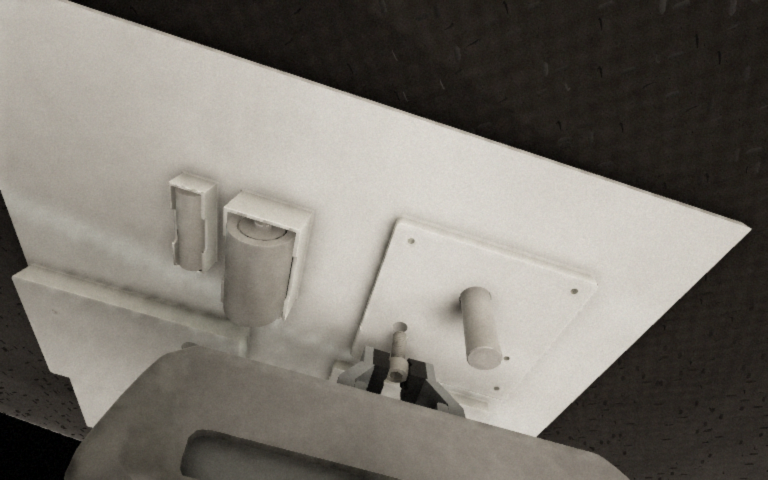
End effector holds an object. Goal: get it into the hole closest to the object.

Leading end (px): x=400, y=335
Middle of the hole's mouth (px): x=400, y=327
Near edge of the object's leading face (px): x=400, y=330
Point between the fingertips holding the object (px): x=394, y=363
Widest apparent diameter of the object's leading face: 13 px
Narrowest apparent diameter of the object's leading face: 9 px
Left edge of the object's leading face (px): x=393, y=334
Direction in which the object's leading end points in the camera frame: [0.11, -0.55, 0.83]
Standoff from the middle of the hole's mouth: 2.9 mm
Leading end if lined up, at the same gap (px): x=399, y=330
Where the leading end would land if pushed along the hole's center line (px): x=400, y=331

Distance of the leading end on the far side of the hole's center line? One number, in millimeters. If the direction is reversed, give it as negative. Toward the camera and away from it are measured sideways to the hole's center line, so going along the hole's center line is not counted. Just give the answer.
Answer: 3.9

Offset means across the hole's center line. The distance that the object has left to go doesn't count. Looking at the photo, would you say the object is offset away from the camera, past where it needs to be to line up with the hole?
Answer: Yes
